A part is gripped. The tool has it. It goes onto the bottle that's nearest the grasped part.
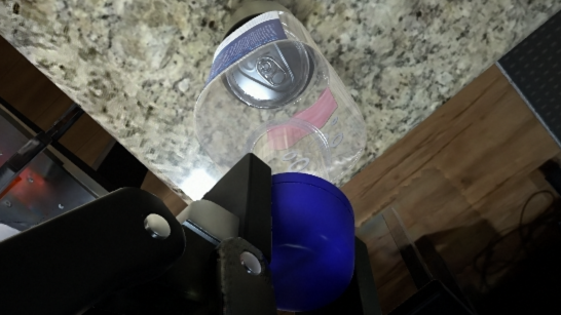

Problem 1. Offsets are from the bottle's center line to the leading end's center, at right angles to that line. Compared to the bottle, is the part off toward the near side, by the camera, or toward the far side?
Toward the near side, 4.0 mm.
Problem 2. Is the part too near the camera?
Yes
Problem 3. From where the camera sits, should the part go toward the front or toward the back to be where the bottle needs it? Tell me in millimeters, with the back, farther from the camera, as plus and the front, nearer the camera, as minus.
+4.0 mm
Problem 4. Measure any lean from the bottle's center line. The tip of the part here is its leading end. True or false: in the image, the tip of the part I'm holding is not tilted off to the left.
True
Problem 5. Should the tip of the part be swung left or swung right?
It should be swung left.
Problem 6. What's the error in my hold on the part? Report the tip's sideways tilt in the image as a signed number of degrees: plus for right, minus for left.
10°
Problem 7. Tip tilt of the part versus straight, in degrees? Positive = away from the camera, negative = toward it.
-12°
